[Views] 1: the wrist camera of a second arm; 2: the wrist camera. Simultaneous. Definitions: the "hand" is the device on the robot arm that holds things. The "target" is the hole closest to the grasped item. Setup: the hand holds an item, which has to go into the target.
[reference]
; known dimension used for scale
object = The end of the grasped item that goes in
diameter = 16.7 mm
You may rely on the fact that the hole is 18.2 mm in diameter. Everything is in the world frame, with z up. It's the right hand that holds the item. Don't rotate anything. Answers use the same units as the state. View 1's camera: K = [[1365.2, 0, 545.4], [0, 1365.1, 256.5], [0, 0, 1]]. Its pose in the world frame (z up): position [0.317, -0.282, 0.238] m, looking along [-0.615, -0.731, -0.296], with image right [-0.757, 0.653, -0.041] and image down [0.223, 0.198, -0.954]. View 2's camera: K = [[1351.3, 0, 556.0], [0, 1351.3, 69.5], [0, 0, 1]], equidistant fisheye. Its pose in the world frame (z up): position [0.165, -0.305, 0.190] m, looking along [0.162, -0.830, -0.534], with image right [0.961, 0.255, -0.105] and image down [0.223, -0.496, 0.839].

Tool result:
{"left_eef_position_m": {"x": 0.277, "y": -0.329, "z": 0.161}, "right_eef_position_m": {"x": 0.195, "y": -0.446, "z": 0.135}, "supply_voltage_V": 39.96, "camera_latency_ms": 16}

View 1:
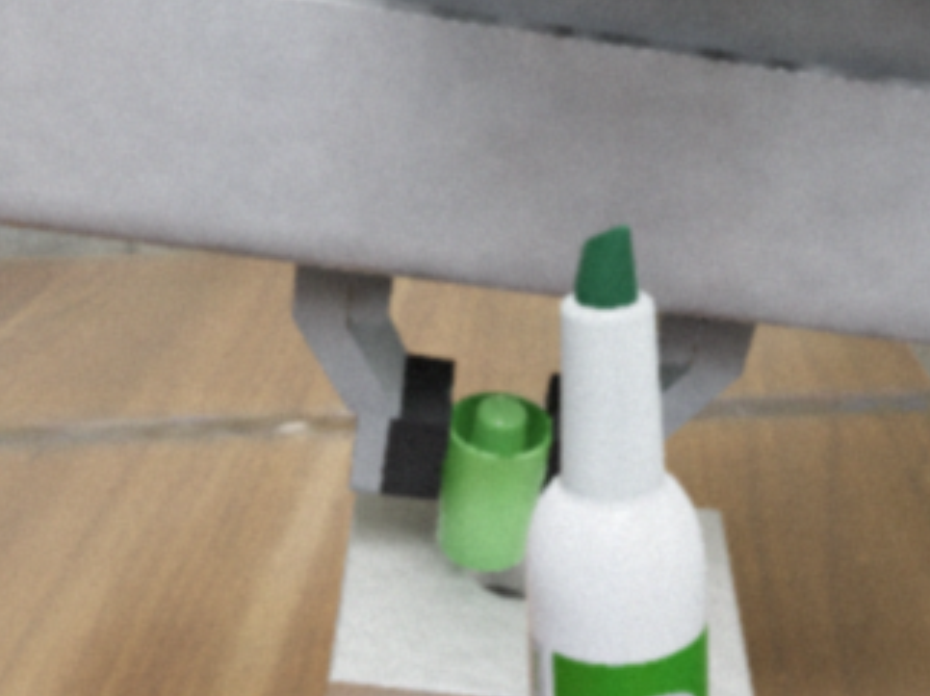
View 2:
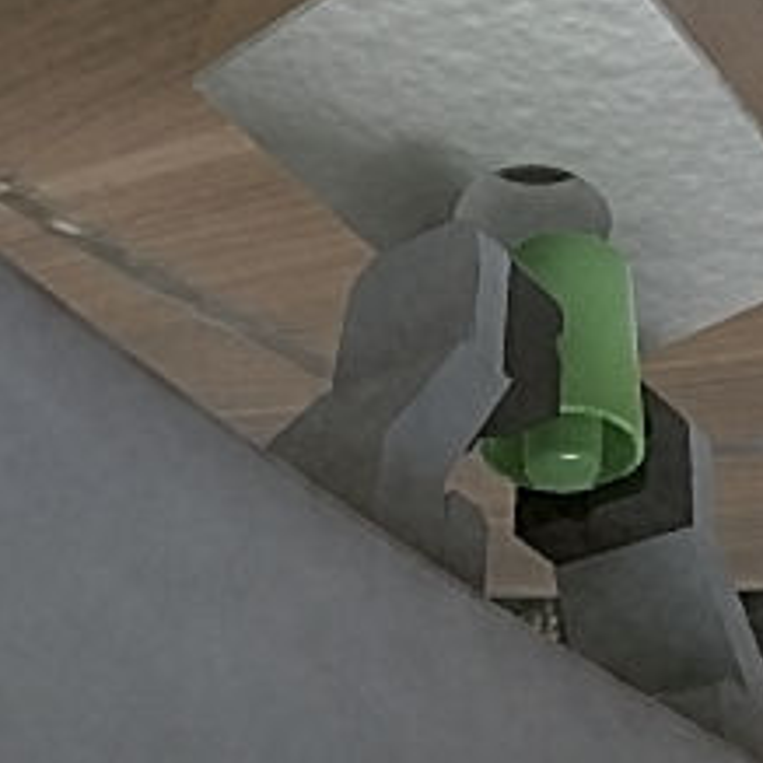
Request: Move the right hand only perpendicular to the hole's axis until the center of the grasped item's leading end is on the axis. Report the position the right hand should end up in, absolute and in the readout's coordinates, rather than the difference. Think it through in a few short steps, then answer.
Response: Now at {"x": 0.195, "y": -0.446, "z": 0.135}
Move by {"x": -0.005, "y": 0.003, "z": -0.001}
x: 0.195 - 0.005 = 0.190
y: -0.446 + 0.003 = -0.443
z: 0.135 - 0.001 = 0.134
=> {"x": 0.190, "y": -0.443, "z": 0.134}
